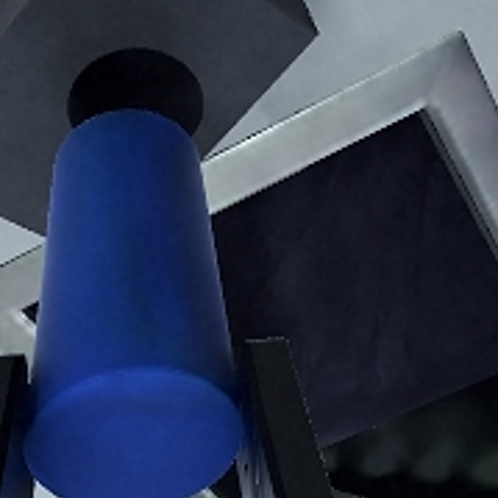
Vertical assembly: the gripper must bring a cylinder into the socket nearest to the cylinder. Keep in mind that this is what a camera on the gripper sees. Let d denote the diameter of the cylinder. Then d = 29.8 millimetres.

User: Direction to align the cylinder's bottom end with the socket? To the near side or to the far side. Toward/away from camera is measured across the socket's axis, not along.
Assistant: near side

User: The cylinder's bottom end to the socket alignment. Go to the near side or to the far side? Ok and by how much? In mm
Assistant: 2.4 mm to the near side

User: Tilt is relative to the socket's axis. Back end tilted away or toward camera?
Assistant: toward

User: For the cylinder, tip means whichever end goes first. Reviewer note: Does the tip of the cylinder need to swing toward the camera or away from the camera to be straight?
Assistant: The tip needs to swing 2° toward the camera.

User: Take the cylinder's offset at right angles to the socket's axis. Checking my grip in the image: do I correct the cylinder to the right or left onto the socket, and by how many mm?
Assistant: Right, 1.9 mm

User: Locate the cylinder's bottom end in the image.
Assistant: (127, 170)

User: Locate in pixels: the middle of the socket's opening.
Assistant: (136, 107)

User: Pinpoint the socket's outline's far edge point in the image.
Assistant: (136, 162)

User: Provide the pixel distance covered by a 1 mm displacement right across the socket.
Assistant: 4.5

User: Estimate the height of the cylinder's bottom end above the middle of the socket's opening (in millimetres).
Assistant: 19.2

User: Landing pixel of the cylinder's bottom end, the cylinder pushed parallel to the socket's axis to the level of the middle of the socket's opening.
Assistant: (127, 116)
